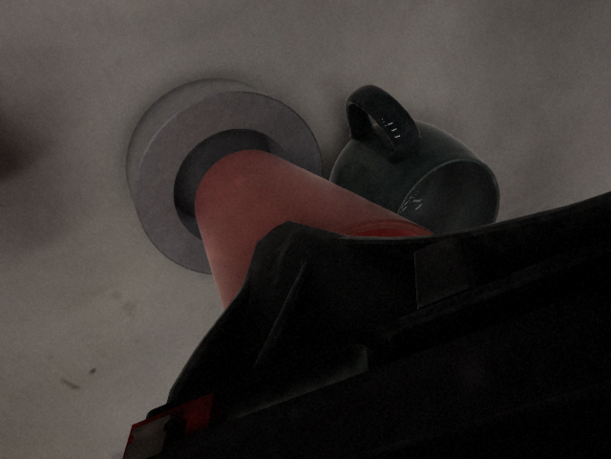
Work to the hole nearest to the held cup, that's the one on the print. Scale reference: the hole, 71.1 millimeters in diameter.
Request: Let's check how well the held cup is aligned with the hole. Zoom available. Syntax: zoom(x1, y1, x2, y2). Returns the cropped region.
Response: zoom(100, 40, 320, 260)
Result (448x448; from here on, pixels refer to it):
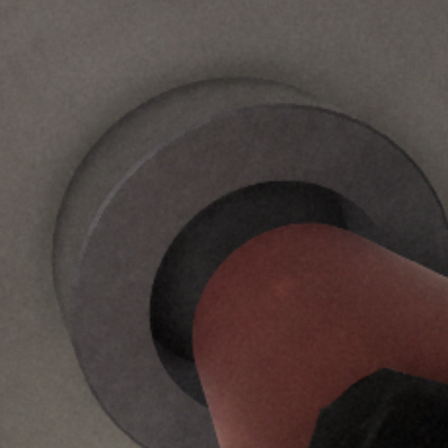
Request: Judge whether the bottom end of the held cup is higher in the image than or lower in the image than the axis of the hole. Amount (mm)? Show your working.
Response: Leading end at (298, 325), hole at (278, 306)
Gap along the axis ≈ 2.3 mm
Pushed straight in, it lands at (295, 322)
Its miss has a component of 19.3 px down in the image
Scale that way ≈ 3.27 px/mm
Offset = 19.3 / 3.27 = 5.9 mm
So: lower, 5.9 mm
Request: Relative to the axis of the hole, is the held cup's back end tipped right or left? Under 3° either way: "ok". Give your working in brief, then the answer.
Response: Leading end at (298, 325)
30 mm back along its center line: (334, 368)
If it were straight, that would be at (335, 369)
The difference has a component of 0.3 px left
At about 3.72 px/mm, that's 0.3 / 3.72 = 0.1 mm
Its back end leans asin(0.1 / 30) = 0° that way
So: ok
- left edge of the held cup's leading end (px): (191, 344)
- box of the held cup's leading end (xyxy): [191, 221, 396, 421]
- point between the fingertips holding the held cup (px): (417, 379)
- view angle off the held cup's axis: 29°
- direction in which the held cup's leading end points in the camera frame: [-0.41, -0.41, 0.81]
